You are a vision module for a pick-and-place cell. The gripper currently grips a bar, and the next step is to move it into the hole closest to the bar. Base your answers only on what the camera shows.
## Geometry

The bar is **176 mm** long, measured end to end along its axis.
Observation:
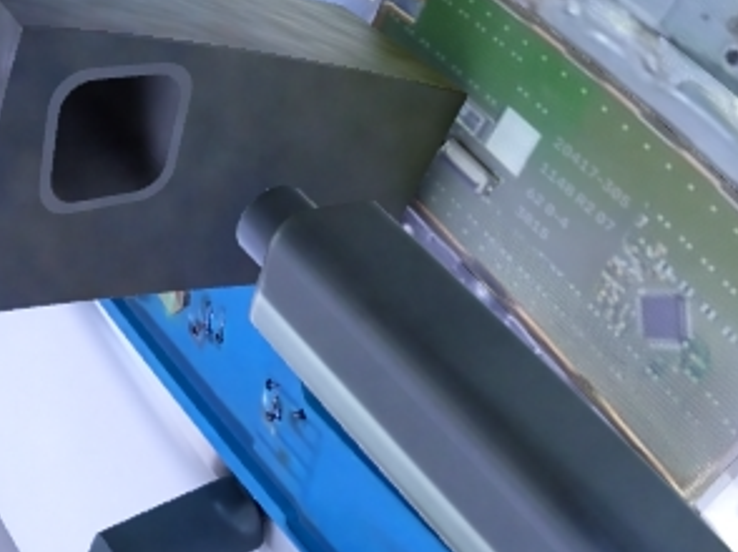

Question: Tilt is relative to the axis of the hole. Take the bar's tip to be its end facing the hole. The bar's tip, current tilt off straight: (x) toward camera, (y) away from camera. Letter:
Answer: x
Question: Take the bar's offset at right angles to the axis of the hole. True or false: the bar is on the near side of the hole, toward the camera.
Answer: False
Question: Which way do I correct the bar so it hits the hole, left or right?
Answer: left
